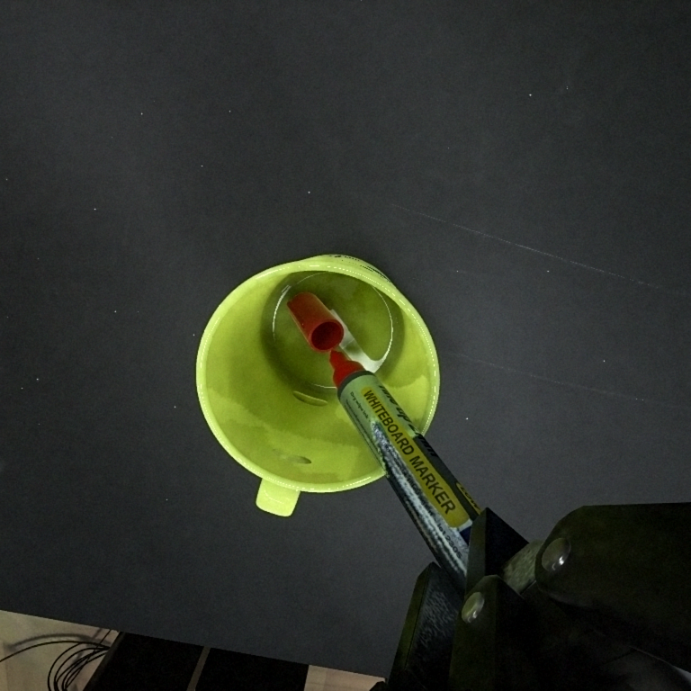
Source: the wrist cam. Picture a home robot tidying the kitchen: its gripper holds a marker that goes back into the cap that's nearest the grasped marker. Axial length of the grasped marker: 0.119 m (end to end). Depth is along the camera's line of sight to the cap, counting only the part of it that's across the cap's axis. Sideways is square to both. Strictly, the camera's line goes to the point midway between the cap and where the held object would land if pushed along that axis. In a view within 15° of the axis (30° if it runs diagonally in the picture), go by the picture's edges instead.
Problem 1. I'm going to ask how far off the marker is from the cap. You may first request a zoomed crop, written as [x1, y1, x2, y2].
[260, 290, 380, 410]
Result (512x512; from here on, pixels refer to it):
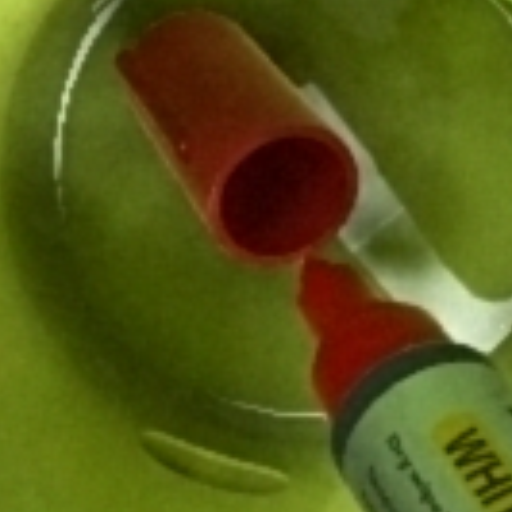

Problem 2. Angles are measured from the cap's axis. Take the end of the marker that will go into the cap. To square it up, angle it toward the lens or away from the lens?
Away from the lens

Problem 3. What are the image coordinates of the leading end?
[308, 261]

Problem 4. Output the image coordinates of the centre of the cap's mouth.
[285, 197]

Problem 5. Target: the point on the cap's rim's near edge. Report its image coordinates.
[251, 152]

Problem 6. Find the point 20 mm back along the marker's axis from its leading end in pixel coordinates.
[385, 372]

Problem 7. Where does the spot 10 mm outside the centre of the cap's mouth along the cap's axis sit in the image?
[319, 242]

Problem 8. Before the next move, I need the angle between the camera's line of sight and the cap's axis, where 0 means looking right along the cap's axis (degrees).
37

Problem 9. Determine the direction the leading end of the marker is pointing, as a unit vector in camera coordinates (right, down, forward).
[-0.40, -0.53, 0.75]

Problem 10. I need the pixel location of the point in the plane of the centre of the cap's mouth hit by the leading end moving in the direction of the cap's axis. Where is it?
[271, 212]

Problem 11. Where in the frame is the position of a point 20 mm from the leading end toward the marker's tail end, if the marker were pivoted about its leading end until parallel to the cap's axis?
[385, 365]

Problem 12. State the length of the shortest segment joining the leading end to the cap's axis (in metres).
0.0023

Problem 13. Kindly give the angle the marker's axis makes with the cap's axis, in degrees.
3
